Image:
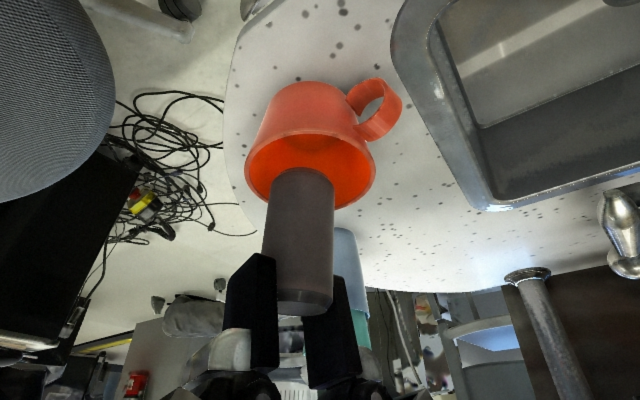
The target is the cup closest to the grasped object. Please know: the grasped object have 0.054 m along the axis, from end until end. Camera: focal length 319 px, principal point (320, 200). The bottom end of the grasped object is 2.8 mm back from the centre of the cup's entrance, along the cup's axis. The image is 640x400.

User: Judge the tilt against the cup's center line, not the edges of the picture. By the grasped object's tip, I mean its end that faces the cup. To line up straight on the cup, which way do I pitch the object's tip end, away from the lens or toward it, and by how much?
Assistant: Away from the lens, 4.1°
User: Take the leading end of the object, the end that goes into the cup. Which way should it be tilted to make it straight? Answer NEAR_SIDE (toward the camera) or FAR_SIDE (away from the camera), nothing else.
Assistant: FAR_SIDE
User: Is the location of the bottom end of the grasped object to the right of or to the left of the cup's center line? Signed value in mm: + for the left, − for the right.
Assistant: 3.1
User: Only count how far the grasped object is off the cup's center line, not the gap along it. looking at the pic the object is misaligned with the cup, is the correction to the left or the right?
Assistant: to the right
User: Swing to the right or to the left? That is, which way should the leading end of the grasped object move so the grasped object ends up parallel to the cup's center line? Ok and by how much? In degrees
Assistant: Left, 2.8°
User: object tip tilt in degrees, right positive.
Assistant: 2.8
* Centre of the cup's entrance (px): (310, 179)
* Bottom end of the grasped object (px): (303, 183)
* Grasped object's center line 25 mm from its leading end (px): (299, 234)
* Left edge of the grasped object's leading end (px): (274, 181)
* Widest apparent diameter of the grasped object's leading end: 57 px
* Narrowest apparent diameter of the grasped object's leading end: 32 px
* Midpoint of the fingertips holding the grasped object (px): (291, 273)
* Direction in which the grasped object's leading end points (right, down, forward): [0.04, -0.86, 0.52]
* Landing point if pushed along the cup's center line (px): (303, 178)
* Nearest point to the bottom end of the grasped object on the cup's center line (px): (310, 183)
